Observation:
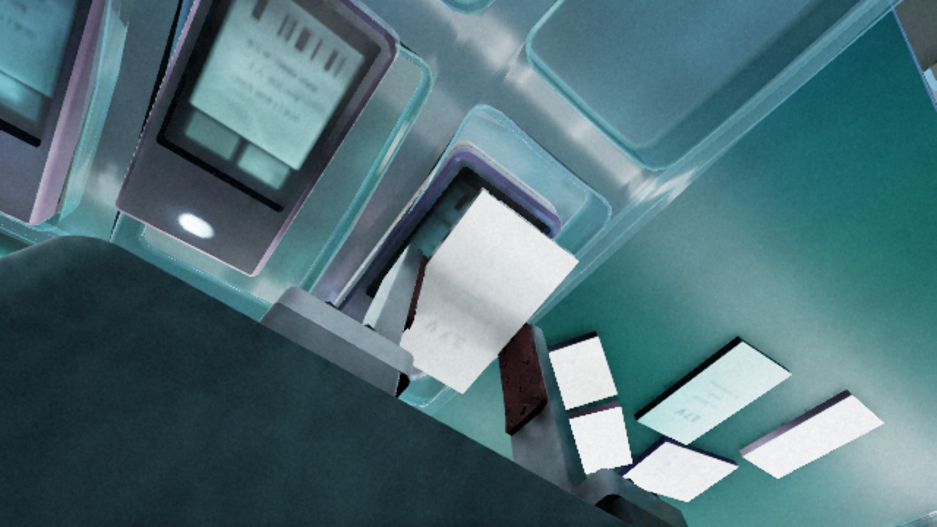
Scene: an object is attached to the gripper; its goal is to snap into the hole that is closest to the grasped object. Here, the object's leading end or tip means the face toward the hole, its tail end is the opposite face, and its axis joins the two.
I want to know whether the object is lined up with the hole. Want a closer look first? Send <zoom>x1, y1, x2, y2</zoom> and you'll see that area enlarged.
<zoom>250, 110, 600, 460</zoom>
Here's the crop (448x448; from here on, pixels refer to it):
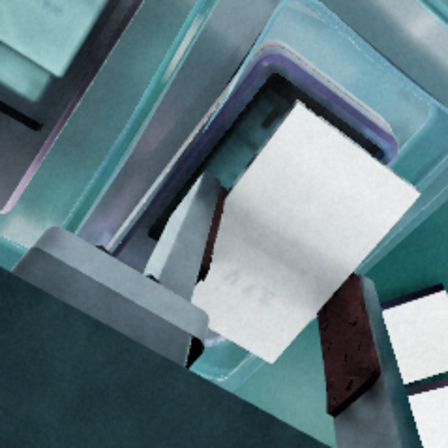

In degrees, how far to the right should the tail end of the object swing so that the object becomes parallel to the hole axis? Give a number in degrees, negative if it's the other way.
-1

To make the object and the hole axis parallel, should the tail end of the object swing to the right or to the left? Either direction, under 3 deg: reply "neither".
neither

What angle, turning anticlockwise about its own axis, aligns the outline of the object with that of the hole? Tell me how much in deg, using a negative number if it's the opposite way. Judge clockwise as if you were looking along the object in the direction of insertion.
0

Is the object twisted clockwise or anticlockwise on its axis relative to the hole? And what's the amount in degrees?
0 deg

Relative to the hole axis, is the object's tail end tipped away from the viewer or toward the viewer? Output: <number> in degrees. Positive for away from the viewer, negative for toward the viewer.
-11

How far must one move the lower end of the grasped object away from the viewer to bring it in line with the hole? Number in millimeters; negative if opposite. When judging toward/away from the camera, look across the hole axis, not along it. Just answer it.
-1.1

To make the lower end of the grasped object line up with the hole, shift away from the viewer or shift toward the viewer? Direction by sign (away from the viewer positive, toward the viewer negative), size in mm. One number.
-1.1
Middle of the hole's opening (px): (262, 195)
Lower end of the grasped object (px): (282, 238)
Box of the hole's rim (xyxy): [143, 68, 388, 292]
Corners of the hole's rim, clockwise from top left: (274, 68), (388, 152), (252, 292), (143, 234)
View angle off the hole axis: 33 deg
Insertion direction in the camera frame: [-0.06, -0.54, 0.84]
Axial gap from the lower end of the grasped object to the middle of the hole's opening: 21.6 mm
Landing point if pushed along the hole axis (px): (278, 196)
